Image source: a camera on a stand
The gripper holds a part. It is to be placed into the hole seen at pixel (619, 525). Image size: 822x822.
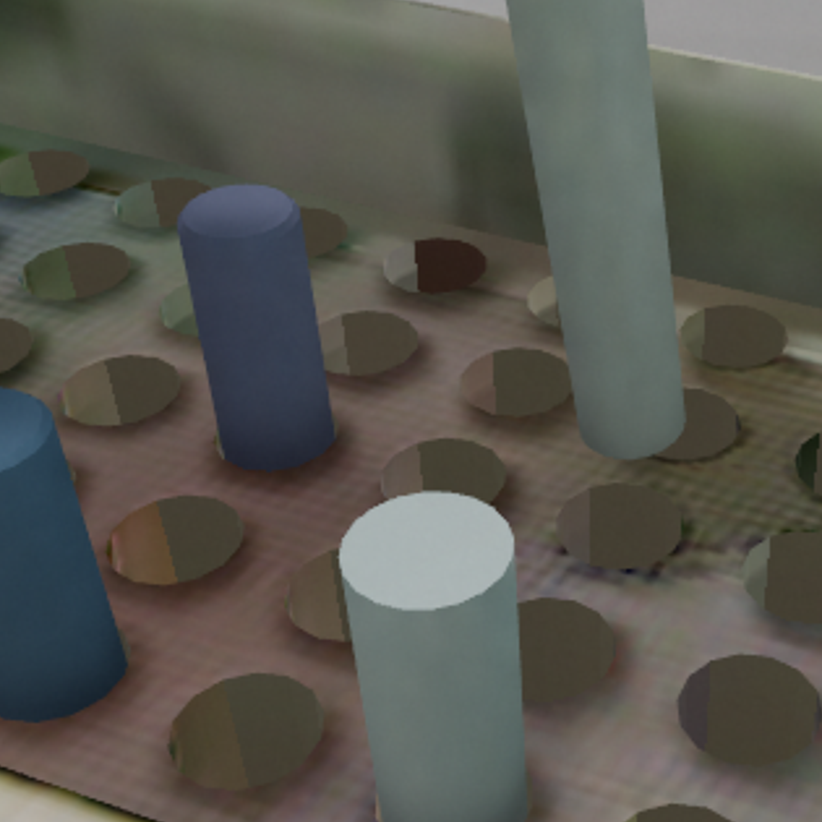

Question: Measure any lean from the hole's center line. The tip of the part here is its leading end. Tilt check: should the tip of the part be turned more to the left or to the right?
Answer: left
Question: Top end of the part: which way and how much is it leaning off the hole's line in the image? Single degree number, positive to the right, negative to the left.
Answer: -7°
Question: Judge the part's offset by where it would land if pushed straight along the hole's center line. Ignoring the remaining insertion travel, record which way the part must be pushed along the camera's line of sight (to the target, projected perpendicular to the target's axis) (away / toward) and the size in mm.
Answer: Toward, 9.6 mm
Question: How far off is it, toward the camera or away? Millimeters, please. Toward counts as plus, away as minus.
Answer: -9.6 mm
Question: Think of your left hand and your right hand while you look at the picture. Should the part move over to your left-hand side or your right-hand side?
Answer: It should move over to the left-hand side.
